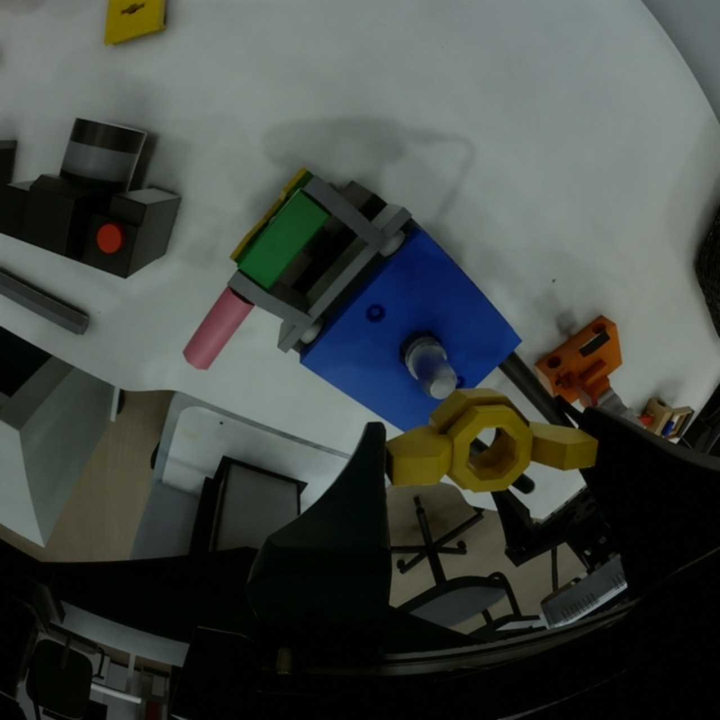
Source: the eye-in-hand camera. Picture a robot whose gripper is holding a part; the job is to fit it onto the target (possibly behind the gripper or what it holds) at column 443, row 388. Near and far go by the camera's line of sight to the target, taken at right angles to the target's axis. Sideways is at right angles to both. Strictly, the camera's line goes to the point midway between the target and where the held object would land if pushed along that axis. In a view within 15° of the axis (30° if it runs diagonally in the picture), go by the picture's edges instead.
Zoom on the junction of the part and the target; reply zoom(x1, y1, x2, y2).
zoom(340, 320, 560, 540)
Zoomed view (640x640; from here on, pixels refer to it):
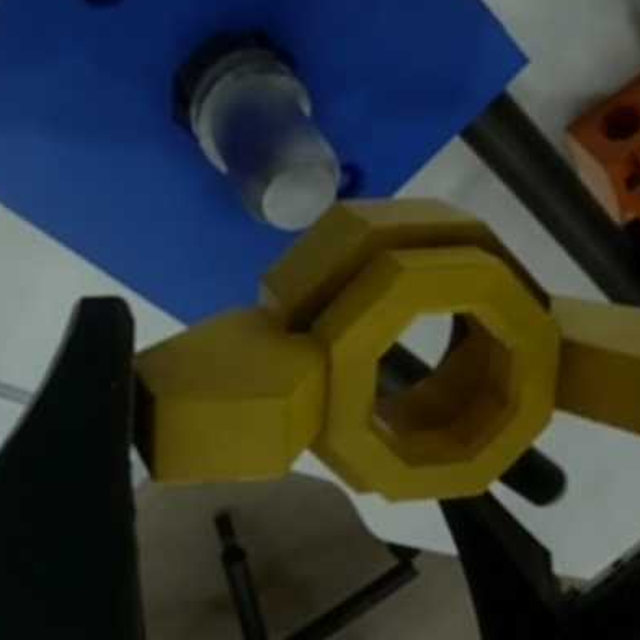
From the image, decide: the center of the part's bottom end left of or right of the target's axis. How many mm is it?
1 mm right
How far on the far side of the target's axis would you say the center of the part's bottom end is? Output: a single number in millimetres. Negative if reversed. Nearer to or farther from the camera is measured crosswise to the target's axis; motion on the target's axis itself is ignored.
5
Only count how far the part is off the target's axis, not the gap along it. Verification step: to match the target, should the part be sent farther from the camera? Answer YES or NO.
NO
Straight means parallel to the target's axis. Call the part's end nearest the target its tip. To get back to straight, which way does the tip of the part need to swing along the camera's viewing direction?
Toward the camera
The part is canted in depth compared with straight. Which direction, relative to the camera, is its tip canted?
Away from the camera
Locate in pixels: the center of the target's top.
[300, 197]
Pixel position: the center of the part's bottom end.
[379, 322]
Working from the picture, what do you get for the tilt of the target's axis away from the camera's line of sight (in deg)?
39
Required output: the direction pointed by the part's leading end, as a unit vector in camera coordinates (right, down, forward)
[0.00, -0.08, 1.00]
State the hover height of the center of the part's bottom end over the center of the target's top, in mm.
26
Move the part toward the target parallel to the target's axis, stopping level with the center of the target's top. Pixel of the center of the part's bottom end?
[316, 217]
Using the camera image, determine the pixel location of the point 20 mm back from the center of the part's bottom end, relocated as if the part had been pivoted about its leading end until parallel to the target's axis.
[437, 424]
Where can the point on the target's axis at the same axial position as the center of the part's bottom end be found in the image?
[361, 302]
